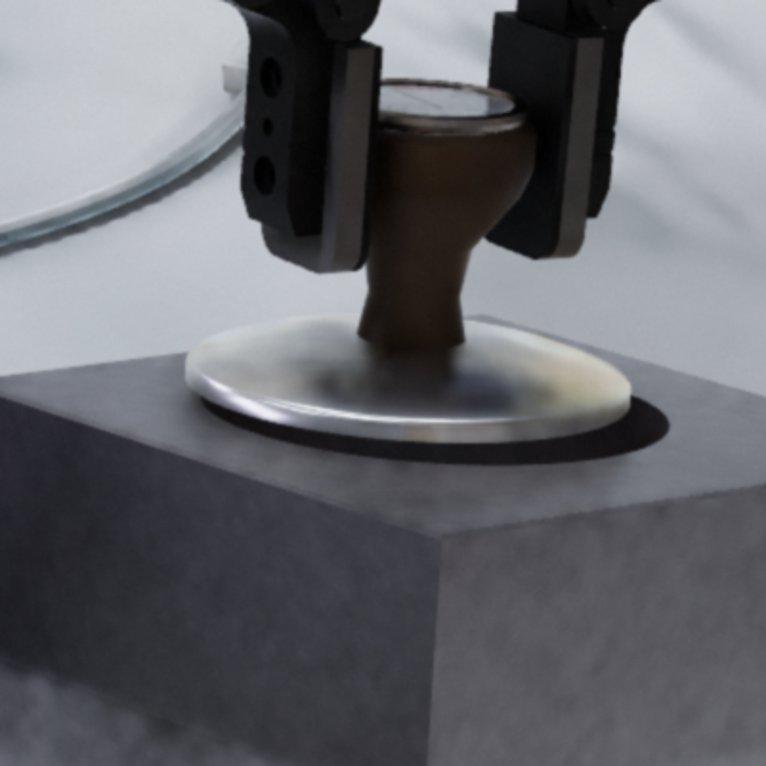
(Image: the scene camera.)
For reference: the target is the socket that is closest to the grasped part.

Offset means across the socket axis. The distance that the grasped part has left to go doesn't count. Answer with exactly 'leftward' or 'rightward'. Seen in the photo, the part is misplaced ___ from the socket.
leftward

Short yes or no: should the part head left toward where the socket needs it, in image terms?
No
